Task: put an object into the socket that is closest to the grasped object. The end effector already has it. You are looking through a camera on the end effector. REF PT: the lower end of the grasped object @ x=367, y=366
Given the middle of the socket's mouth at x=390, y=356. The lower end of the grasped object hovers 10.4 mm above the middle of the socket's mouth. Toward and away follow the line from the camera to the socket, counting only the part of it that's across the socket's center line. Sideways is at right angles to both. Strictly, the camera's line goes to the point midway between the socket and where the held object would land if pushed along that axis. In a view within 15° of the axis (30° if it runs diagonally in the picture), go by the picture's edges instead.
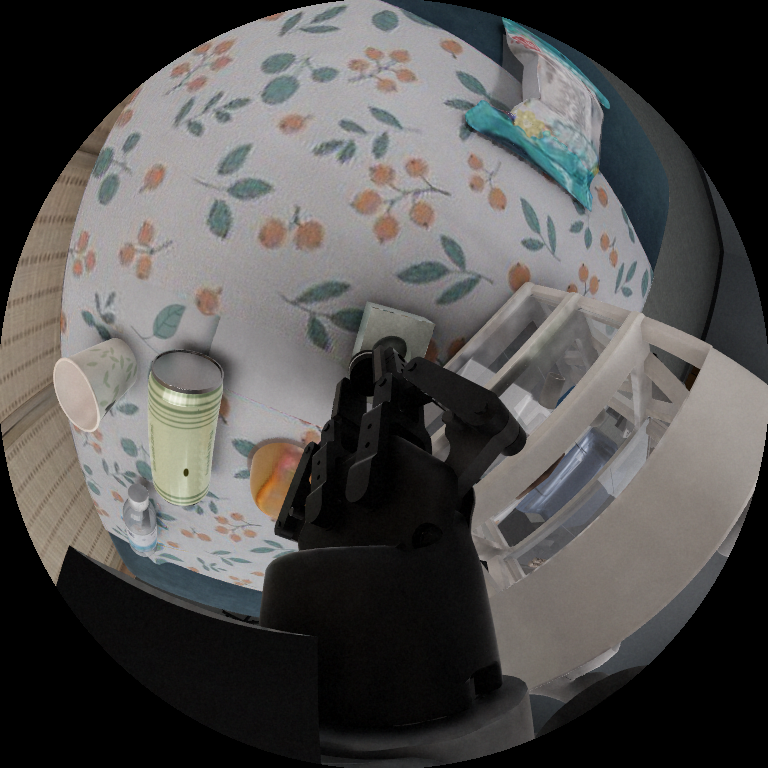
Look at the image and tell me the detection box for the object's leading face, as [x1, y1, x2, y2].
[348, 349, 385, 383]
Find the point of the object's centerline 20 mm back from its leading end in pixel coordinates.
x=371, y=377
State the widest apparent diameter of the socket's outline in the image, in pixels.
42 px
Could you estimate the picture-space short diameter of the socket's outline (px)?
38 px
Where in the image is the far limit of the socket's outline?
x=398, y=373
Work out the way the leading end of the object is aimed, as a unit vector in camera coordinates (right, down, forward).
[-0.19, -0.42, 0.89]
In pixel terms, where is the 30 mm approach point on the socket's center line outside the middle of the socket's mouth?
x=400, y=371
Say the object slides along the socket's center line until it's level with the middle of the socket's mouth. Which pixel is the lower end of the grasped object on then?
x=365, y=361
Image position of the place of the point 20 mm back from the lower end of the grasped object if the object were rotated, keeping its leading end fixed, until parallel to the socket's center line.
x=371, y=378
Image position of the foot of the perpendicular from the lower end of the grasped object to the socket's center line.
x=393, y=360
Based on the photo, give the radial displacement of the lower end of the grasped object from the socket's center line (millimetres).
20.0 mm
